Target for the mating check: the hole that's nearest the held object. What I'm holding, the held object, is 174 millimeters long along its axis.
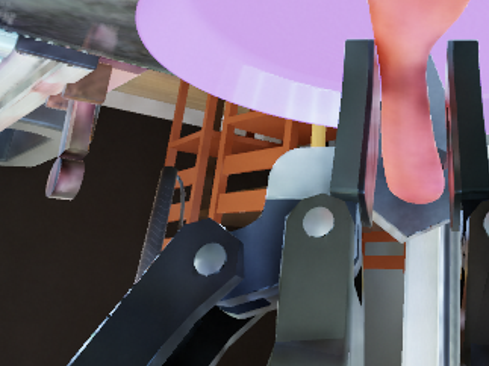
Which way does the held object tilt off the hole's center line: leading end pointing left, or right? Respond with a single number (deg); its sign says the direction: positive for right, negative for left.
5
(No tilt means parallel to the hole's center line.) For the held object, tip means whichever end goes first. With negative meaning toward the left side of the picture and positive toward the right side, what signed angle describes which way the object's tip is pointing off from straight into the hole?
+5°
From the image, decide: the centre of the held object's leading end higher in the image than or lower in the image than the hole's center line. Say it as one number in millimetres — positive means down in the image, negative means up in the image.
15.6
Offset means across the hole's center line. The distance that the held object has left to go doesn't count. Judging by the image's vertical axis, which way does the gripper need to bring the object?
Up
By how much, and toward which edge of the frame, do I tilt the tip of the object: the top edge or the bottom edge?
14° toward the top edge
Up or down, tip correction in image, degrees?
Up 14°
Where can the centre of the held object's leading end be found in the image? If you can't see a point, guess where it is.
(416, 201)
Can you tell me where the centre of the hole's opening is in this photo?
(415, 156)
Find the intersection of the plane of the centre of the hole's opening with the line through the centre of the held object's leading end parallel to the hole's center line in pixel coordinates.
(416, 201)
